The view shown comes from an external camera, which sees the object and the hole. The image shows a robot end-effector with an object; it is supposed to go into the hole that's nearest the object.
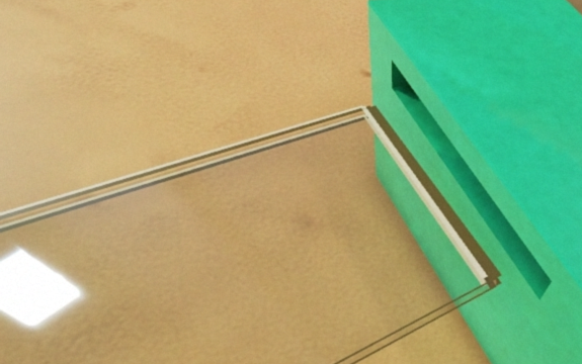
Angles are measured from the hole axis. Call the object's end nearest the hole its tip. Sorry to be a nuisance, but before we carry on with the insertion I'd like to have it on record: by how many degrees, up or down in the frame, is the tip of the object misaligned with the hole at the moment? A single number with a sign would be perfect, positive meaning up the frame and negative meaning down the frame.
+4°
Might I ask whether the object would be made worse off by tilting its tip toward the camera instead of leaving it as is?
Yes
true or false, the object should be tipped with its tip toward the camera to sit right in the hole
false
